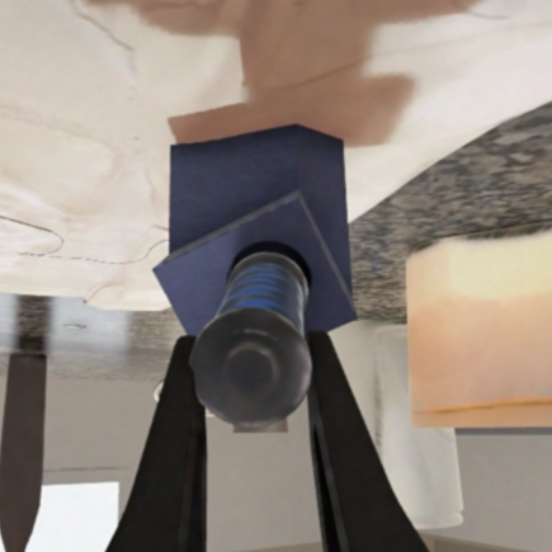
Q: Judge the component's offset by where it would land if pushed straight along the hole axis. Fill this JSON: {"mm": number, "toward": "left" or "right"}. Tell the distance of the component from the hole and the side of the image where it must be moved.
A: {"mm": 0.6, "toward": "left"}
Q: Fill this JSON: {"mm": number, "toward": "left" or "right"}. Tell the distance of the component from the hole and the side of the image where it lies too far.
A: {"mm": 0.6, "toward": "right"}
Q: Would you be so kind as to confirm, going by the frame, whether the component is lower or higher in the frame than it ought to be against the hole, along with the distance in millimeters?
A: Higher, 2.1 mm
